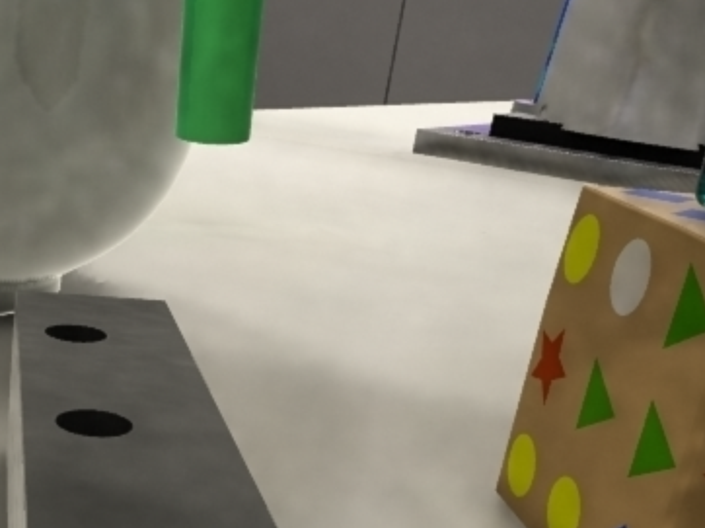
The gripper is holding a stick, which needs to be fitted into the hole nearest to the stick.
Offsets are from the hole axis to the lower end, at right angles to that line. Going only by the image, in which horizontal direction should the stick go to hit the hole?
Leftward

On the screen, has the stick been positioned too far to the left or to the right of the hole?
It has been positioned too far to the right.

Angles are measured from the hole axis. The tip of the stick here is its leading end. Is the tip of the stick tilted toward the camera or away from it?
away

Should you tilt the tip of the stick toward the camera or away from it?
toward

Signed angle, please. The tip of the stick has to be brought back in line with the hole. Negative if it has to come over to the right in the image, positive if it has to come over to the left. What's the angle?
3°
